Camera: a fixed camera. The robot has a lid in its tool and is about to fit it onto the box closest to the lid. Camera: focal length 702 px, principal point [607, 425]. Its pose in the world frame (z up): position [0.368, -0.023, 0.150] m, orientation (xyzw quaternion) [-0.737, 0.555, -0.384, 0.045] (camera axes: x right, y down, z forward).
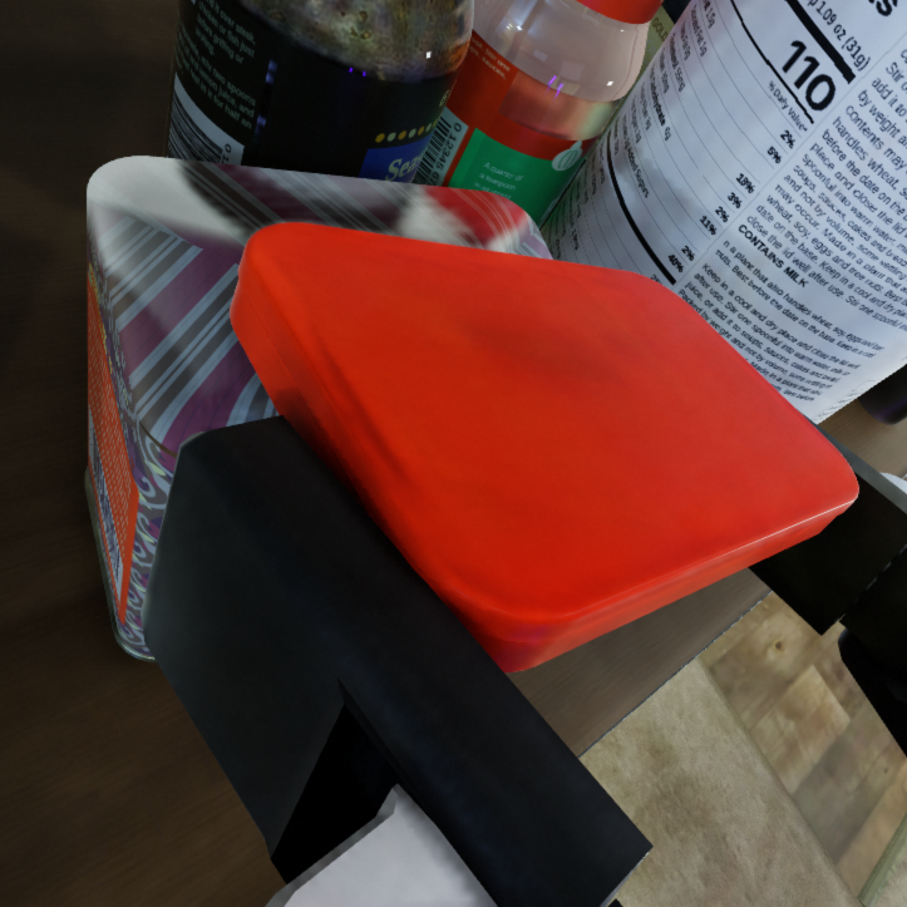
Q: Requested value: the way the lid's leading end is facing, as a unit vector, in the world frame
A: [-0.30, -0.02, -0.95]
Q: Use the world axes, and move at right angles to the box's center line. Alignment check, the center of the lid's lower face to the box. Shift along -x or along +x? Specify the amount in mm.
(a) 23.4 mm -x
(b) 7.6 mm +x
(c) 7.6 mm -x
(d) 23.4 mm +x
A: d
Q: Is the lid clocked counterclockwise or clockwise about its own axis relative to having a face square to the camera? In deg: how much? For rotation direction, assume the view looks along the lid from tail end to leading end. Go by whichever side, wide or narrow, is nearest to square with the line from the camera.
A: Clockwise, 31°
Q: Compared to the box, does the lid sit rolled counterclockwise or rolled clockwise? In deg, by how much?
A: Counterclockwise, 2°
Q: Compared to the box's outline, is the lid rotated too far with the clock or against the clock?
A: against
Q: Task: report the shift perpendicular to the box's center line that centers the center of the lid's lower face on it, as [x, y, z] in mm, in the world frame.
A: [23.4, 22.4, 0.0]
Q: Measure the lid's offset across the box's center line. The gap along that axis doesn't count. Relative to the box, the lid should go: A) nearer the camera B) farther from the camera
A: B
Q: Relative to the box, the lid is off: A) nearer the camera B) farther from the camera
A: A
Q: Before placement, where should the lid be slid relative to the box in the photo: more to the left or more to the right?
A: It should be slid more to the left.
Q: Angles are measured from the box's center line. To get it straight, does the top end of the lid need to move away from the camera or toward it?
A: Toward
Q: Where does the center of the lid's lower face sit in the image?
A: [581, 423]
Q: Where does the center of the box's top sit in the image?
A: [388, 297]
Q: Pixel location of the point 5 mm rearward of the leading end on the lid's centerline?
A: [604, 389]
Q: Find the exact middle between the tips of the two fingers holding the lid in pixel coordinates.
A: [493, 412]
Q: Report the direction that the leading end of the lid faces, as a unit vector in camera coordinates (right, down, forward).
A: [-0.50, 0.72, 0.49]
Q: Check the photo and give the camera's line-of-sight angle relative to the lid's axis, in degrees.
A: 60°
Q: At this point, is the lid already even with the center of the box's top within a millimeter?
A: No
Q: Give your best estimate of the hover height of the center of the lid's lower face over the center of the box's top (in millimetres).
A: 19.7 mm
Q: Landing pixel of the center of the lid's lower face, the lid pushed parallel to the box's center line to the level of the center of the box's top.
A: [505, 499]
